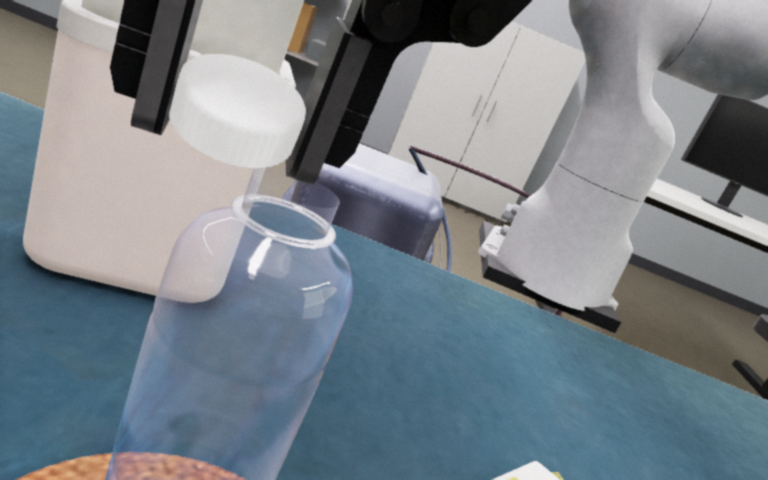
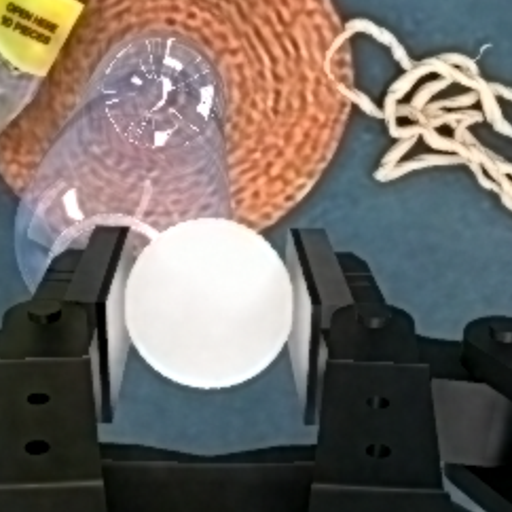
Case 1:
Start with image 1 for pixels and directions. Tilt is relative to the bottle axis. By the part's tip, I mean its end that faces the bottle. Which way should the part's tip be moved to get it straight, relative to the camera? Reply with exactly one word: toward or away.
toward
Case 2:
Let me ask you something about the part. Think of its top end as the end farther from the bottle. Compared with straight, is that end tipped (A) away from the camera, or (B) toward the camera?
B
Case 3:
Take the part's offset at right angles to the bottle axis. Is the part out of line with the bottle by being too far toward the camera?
Yes
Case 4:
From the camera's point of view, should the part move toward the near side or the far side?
Toward the far side.
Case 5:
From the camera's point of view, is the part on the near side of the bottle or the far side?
The near side.
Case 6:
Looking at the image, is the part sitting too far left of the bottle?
Yes
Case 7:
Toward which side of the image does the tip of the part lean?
Left
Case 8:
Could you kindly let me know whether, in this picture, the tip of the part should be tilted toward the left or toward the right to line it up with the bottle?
The tip should be tilted toward the right.
